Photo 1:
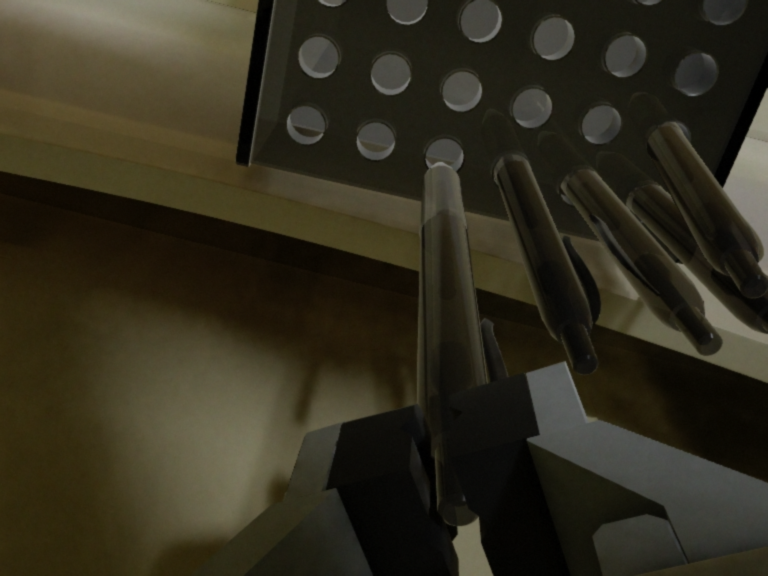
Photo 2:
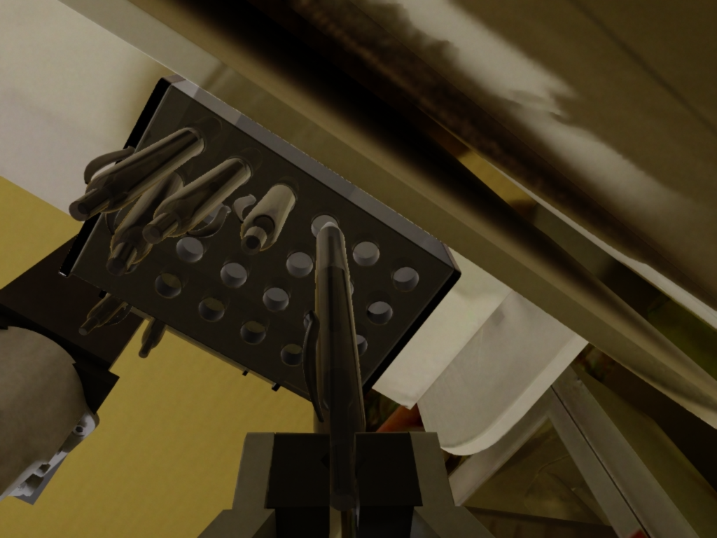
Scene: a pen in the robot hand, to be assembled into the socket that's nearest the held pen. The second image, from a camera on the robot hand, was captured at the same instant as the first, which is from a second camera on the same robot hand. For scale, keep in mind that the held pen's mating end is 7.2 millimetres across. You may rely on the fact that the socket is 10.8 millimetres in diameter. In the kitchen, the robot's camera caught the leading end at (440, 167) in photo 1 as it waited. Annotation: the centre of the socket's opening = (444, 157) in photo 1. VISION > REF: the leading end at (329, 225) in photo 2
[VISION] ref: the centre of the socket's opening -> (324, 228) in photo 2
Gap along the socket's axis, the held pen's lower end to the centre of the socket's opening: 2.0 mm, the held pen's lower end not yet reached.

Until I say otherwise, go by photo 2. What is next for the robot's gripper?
Shift the pen 2 mm to the left and 2 mm away from the viewer. Then slide it straight in.
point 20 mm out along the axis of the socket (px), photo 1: (448, 178)
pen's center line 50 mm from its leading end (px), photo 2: (332, 275)
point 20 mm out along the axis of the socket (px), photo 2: (324, 244)
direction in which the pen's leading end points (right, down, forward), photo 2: [-0.06, -0.39, 0.92]
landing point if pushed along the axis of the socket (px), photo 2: (329, 224)
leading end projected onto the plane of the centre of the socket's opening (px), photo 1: (439, 165)
